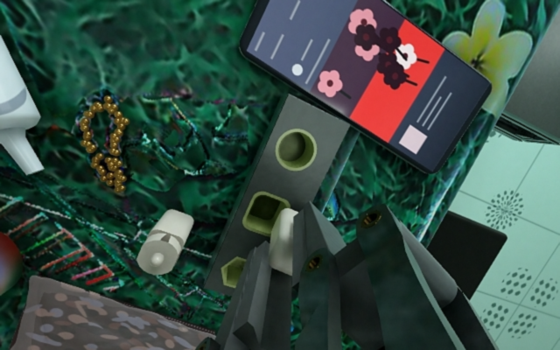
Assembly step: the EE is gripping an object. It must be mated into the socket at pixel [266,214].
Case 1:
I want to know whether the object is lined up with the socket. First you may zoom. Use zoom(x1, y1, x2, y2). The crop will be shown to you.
zoom(220, 170, 360, 310)
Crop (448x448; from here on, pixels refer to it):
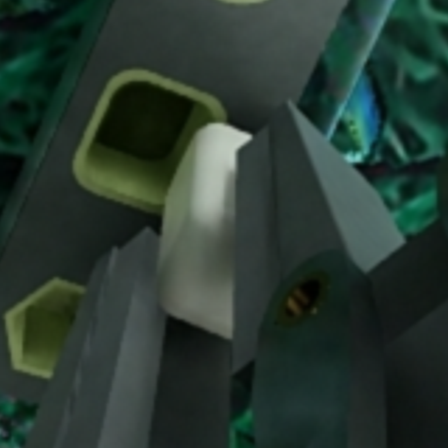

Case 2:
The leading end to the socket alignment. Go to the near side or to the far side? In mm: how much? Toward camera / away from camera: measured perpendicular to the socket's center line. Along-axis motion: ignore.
Near side, 11.6 mm

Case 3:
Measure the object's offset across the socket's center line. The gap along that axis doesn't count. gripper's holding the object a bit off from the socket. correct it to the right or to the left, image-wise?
to the left

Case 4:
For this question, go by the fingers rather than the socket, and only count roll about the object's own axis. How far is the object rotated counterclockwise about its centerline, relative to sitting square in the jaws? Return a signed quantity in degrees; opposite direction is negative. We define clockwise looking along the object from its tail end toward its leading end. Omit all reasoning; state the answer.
22.5

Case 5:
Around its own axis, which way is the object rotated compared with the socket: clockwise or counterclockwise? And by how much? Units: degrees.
Counterclockwise, 0.8°

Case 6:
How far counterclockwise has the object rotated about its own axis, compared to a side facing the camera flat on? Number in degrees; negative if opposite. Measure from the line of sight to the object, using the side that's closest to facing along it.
-27.7

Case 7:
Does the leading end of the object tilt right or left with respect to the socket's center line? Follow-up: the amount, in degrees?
Right, 8.7°

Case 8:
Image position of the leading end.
x=227, y=182

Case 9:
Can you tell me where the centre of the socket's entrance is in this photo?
x=150, y=143

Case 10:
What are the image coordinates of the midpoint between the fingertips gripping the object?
x=234, y=236

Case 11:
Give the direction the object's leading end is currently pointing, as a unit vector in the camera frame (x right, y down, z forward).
[0.01, -0.25, 0.97]

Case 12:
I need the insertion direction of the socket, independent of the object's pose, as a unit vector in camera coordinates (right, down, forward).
[-0.14, -0.23, 0.96]

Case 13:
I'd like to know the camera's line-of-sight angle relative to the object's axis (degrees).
25.9°

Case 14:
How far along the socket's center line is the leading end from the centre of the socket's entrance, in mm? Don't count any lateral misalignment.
3.3 mm

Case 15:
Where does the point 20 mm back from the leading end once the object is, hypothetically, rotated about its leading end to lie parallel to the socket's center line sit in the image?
x=249, y=233

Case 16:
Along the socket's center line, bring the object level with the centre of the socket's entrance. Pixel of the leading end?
x=224, y=175
